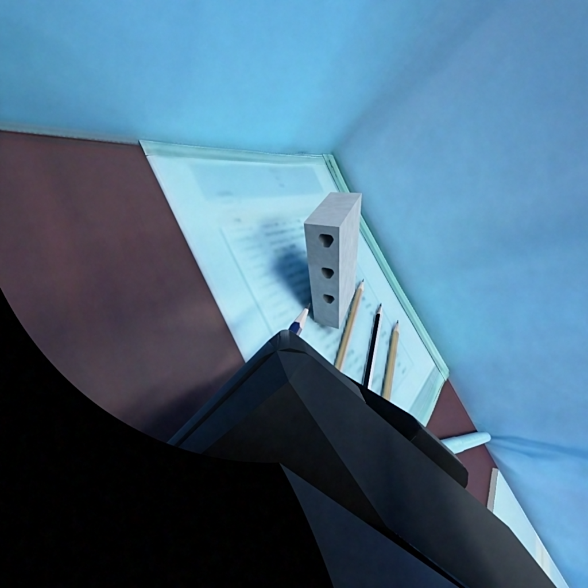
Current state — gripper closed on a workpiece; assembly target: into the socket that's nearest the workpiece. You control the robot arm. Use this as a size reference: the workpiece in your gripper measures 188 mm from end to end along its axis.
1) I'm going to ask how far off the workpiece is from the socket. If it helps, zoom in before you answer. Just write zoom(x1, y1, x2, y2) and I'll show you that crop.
zoom(250, 260, 360, 370)
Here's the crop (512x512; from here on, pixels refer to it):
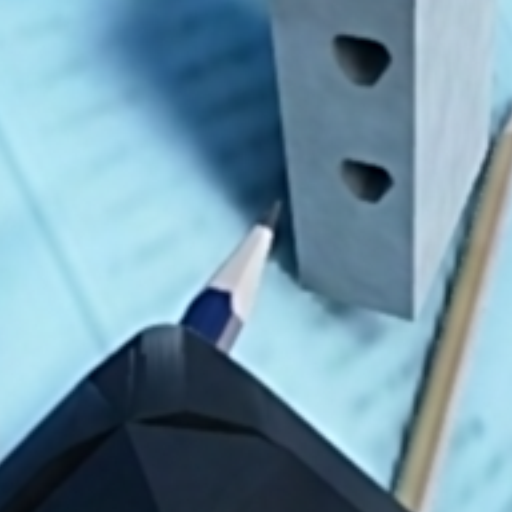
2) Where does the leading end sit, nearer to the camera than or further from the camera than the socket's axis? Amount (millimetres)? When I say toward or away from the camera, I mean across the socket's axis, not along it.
2 mm further
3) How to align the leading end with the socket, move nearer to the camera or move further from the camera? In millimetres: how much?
2 mm nearer
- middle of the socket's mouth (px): (360, 59)
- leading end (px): (279, 201)
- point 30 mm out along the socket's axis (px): (278, 201)
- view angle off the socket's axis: 43.4 degrees
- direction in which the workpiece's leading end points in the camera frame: [0.40, -0.64, 0.66]
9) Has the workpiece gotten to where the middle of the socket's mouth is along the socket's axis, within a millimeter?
no
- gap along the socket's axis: 29 mm
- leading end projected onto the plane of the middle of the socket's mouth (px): (356, 66)
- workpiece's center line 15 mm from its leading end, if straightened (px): (230, 286)
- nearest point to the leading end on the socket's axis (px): (282, 194)
